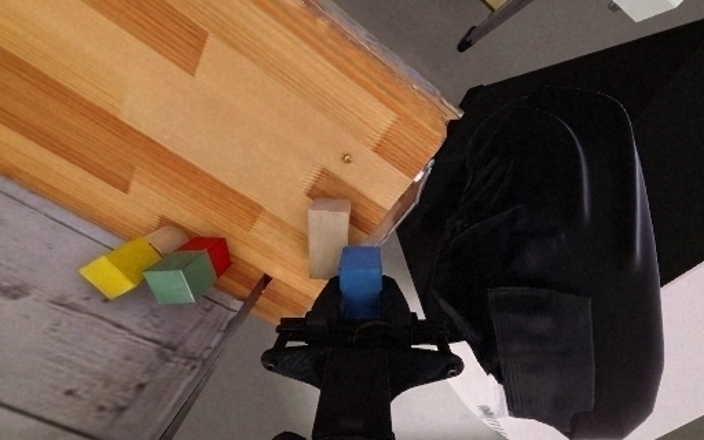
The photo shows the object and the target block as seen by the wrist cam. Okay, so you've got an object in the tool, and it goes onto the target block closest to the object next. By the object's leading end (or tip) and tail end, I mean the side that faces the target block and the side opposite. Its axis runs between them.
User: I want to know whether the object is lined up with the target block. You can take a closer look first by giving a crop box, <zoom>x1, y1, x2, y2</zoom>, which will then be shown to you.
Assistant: <zoom>300, 150, 490, 340</zoom>
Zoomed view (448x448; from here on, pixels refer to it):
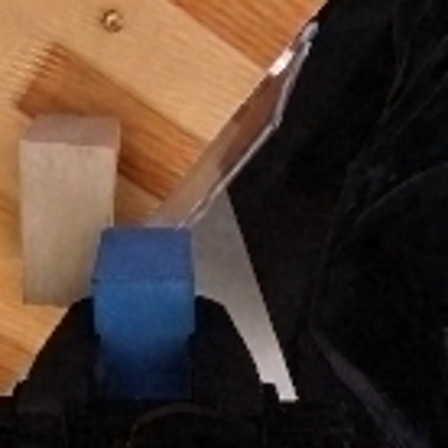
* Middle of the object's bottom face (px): (149, 305)
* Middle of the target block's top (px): (64, 232)
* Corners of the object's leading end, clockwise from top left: (101, 226), (191, 225), (192, 375), (113, 374)
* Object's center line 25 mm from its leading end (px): (146, 357)
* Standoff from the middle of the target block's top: 0.8 mm
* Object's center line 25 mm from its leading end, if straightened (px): (147, 357)
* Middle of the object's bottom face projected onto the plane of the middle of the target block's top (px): (149, 304)

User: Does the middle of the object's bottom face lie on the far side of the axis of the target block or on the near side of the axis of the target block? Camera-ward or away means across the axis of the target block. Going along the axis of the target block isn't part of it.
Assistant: Far side

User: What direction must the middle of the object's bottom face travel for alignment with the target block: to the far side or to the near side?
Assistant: Near side

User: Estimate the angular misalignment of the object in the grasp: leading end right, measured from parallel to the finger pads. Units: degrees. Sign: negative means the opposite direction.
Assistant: 0.0

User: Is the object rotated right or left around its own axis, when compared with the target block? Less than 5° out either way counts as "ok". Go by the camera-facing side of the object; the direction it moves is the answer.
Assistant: Left

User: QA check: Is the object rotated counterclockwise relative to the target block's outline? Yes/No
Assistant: Yes

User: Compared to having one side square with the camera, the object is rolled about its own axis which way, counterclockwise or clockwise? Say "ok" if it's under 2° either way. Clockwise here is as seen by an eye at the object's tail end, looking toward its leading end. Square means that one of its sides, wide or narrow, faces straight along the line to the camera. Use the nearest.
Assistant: Counterclockwise

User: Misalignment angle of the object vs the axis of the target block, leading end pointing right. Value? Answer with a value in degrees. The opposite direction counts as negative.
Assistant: 0.8
